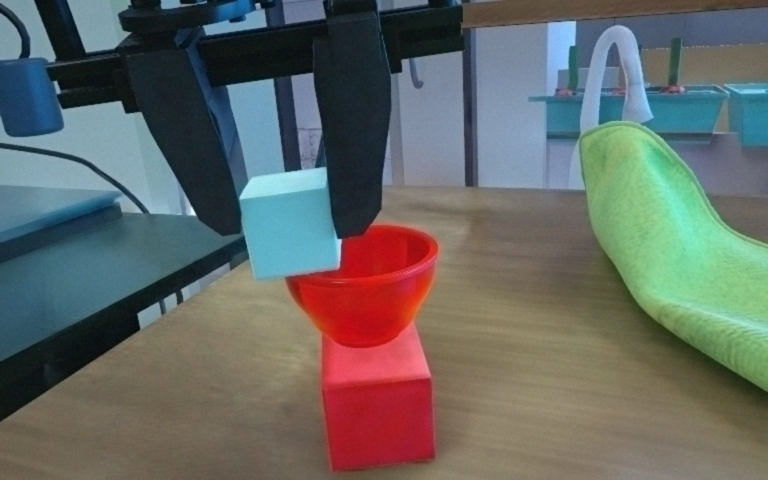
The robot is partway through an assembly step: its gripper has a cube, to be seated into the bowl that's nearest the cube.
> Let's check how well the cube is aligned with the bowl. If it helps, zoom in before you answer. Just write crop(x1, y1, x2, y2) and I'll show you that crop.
crop(70, 20, 520, 470)
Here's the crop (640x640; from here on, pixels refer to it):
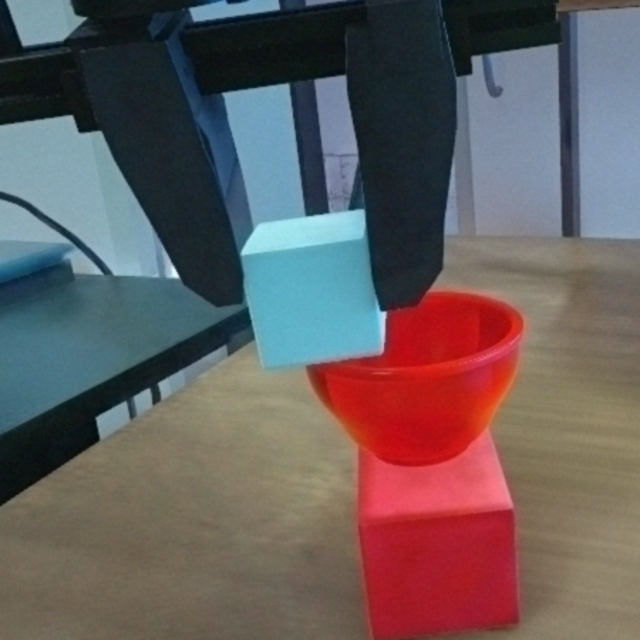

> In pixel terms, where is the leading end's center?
(328, 341)

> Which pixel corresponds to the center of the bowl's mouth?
(410, 326)

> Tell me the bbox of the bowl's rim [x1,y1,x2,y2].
[308, 294, 512, 367]

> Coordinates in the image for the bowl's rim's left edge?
(308, 337)

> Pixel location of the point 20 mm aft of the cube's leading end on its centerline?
(310, 245)

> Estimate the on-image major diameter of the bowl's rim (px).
204 px

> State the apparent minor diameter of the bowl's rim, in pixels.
71 px

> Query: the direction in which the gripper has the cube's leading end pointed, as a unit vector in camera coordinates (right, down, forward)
[0.13, 0.93, 0.34]

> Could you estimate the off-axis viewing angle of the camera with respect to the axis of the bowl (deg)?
69.7°

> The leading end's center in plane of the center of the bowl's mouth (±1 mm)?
Yes

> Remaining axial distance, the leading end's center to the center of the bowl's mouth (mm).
0.9 mm

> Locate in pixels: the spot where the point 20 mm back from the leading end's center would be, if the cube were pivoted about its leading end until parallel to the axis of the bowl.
(316, 244)

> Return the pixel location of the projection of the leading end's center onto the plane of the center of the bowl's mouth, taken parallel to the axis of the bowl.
(329, 345)

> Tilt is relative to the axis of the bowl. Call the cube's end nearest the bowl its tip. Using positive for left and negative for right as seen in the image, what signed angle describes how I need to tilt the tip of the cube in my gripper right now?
3.5°

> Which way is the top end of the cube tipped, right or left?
It's tipped left.

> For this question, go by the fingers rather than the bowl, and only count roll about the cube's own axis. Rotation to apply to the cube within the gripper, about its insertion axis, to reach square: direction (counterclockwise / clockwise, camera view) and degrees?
counterclockwise, 3.1°

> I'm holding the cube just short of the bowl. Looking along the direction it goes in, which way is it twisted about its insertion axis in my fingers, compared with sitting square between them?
Clockwise

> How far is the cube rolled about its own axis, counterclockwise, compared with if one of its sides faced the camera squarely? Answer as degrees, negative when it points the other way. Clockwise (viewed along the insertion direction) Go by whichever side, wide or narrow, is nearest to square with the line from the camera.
-8.7

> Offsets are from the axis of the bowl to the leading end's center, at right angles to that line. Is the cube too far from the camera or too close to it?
Too close to the camera, by 5.8 mm.

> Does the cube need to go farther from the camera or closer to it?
Farther from the camera, by 5.8 mm.

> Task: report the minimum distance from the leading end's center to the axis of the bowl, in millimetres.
17.8 mm
